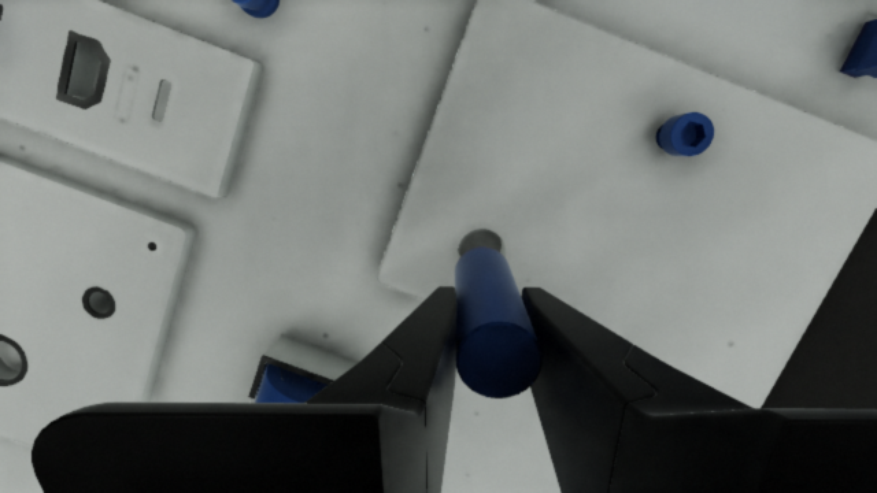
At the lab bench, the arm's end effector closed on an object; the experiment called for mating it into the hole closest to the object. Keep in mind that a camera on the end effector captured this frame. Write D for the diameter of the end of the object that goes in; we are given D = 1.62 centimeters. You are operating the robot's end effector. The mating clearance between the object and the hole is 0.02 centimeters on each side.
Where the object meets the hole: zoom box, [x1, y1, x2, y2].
[380, 210, 570, 400]
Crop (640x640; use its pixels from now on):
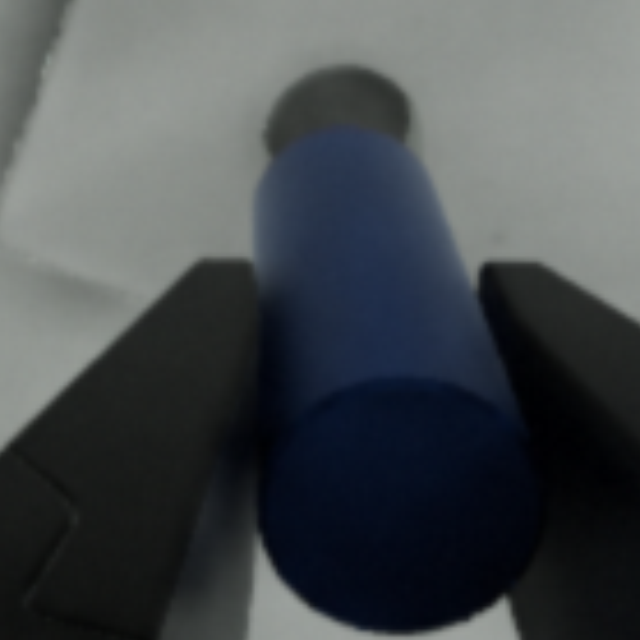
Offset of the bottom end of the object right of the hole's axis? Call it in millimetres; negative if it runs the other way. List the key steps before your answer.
Leading end at [344, 213], hole at [343, 145]
Gap along the axis ≈ 28.2 mm
Pushed straight in, it lands at [326, 147]
Its miss has a component of 16.3 px left
Scale that way ≈ 9.56 px/mm
Offset = 16.3 / 9.56 = 1.7 mm
Final answer: -1.7
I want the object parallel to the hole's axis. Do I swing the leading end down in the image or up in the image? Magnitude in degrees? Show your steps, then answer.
Leading end at [344, 213]
30 mm back along its center line: [372, 358]
If it were straight, that would be at [374, 322]
The difference has a component of 36.2 px down in the image
At about 14.16 px/mm, that's 36.2 / 14.16 = 2.6 mm
Its back end leans asin(2.6 / 30) = 5° that way, so its leading end points up in the image
Final answer: down, 5 degrees
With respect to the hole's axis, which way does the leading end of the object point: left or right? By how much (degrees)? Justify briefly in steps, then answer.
Leading end at [344, 213]
30 mm back along its center line: [372, 358]
If it were straight, that would be at [374, 322]
The difference has a component of 1.5 px left
At about 14.85 px/mm, that's 1.5 / 14.85 = 0.1 mm
Its back end leans asin(0.1 / 30) = 0° that way
Final answer: 0 degrees
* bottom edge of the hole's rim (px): [341, 223]
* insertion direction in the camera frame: [0.03, -0.19, 0.98]
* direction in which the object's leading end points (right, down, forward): [0.03, -0.27, 0.96]
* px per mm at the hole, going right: 9.6
